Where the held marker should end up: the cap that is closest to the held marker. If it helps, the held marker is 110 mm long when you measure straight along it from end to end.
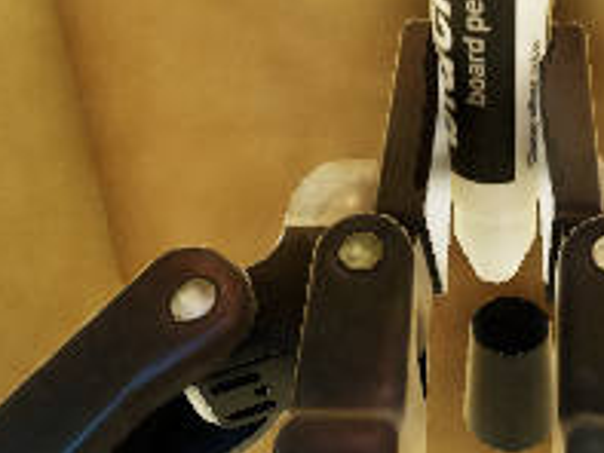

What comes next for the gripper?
Tilt the held marker's tail end 8° to the far side, pivoting on its leading end. Move the held marker 2.6 mm right and 2.3 mm to the near side. Then push it straight in.

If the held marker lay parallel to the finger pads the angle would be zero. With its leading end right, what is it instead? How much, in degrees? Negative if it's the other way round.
0
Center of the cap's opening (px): (510, 325)
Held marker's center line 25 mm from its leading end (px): (494, 164)
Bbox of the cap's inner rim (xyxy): [472, 298, 549, 355]
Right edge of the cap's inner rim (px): (549, 325)
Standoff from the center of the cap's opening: 12.8 mm
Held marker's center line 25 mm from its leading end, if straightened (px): (493, 151)
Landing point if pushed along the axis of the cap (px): (497, 316)
